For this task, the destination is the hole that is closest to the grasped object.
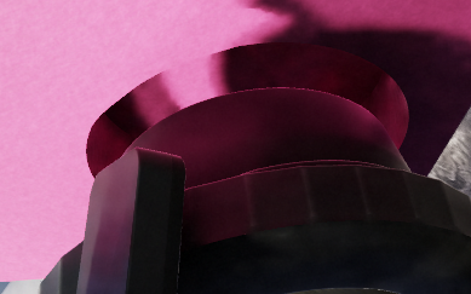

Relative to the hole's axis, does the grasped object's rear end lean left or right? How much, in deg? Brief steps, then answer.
Leading end at [256, 177]
20 mm back along its center line: [268, 256]
If it were straight, that would be at [267, 259]
The difference has a component of 1.7 px right
At about 4.75 px/mm, that's 1.7 / 4.75 = 0.4 mm
Its rear end leans asin(0.4 / 20) = 1° that way, so its leading end points left
Answer: 1° right
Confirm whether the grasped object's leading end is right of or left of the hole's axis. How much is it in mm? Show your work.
Leading end at [256, 177], hole at [254, 148]
Gap along the axis ≈ 6.1 mm
Pushed straight in, it lands at [253, 155]
Its miss has a component of 1.5 px left
Scale that way ≈ 4.29 px/mm
Offset = 1.5 / 4.29 = 0.3 mm
Answer: 0.3 mm left
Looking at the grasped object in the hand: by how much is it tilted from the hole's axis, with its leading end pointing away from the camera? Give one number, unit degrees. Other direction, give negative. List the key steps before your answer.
Leading end at [256, 177]
20 mm back along its center line: [268, 256]
If it were straight, that would be at [267, 259]
The difference has a component of 2.0 px toward the camera
At about 2.01 px/mm, that's 2.0 / 2.01 = 1.0 mm
Its rear end leans asin(1.0 / 20) = 3° that way, so its leading end points away from the camera
Answer: 3
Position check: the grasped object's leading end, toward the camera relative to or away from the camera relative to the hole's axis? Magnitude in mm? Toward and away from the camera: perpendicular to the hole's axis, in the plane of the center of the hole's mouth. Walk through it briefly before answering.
Leading end at [256, 177], hole at [254, 148]
Gap along the axis ≈ 6.1 mm
Pushed straight in, it lands at [253, 155]
Its miss has a component of 7.2 px away from the camera
Scale that way ≈ 2.31 px/mm
Offset = 7.2 / 2.31 = 3.1 mm
Answer: 3.1 mm away
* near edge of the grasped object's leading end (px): [244, 87]
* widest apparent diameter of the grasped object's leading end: 284 px
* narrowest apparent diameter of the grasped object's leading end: 158 px
